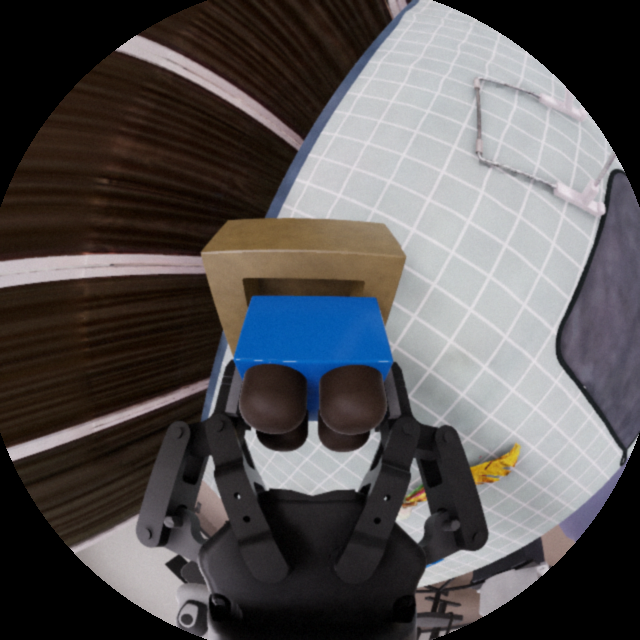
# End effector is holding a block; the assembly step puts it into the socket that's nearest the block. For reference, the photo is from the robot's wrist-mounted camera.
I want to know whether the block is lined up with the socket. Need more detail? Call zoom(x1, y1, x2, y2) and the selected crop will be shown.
zoom(200, 270, 500, 570)
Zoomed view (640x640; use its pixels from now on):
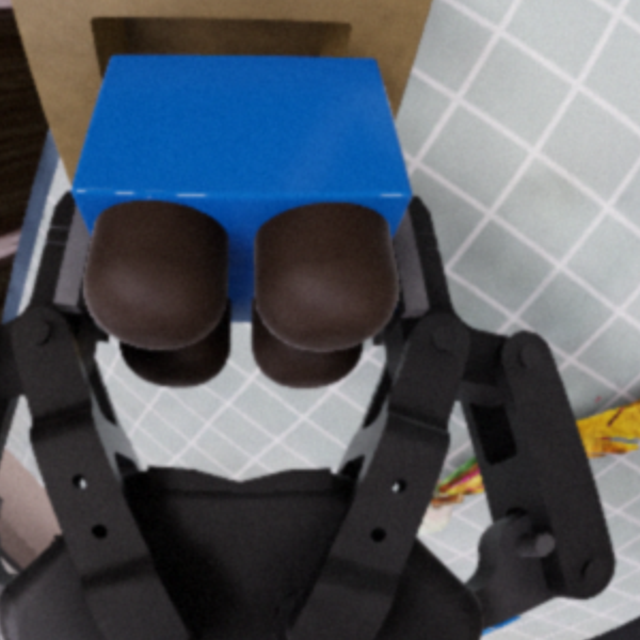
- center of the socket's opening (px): (220, 113)
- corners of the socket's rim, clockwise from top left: (89, 17), (352, 23), (318, 184), (124, 180)
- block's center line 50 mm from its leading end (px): (241, 324)
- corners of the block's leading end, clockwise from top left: (109, 54), (378, 57), (339, 209), (145, 207)
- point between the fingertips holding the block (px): (242, 198)
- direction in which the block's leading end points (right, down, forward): [-0.01, -0.70, 0.71]
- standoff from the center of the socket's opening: 9 mm
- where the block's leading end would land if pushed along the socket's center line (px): (242, 121)
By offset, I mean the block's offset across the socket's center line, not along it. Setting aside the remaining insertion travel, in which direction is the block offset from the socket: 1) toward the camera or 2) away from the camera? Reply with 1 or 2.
2
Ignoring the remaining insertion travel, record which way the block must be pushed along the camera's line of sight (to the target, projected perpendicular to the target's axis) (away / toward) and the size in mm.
Toward, 3 mm
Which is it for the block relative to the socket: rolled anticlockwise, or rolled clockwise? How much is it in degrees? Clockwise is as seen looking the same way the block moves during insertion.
anticlockwise, 1°
